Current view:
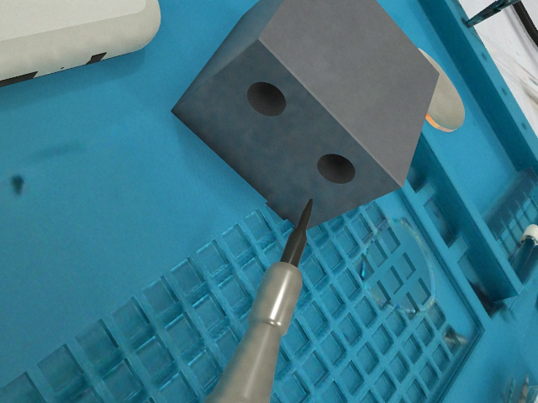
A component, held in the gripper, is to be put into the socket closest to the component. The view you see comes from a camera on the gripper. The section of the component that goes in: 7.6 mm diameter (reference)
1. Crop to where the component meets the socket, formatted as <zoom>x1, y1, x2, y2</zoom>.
<zoom>220, 100, 420, 300</zoom>
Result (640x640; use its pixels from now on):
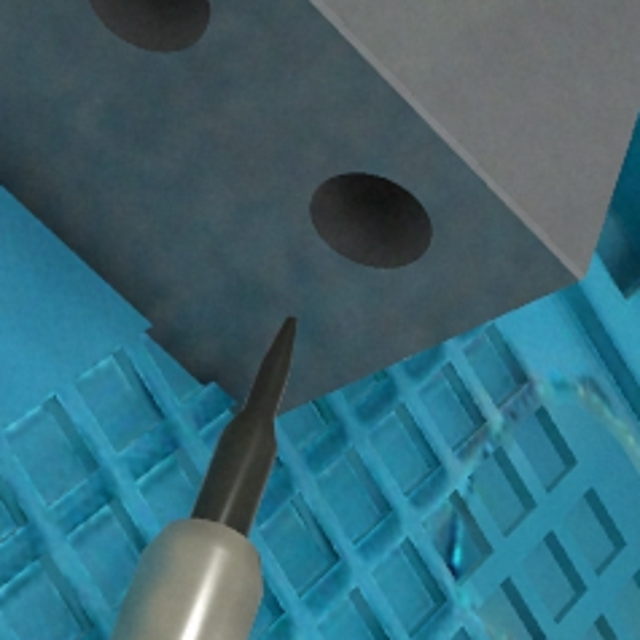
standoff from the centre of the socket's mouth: 8.9 mm
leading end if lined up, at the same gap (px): (330, 312)
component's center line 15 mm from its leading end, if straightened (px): (214, 490)

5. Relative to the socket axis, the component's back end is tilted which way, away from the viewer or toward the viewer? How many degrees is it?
away, 5°

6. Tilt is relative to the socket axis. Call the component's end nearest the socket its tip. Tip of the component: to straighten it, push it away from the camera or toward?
Away

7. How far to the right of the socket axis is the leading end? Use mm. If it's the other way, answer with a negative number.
-2.1

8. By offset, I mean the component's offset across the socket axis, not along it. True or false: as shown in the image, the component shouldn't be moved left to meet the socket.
True
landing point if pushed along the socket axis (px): (332, 229)

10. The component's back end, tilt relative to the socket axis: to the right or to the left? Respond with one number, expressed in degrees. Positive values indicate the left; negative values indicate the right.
-4

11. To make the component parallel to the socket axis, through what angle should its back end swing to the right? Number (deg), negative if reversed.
-4
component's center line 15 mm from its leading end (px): (225, 507)
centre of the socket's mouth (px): (370, 221)
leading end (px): (291, 319)
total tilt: 6°
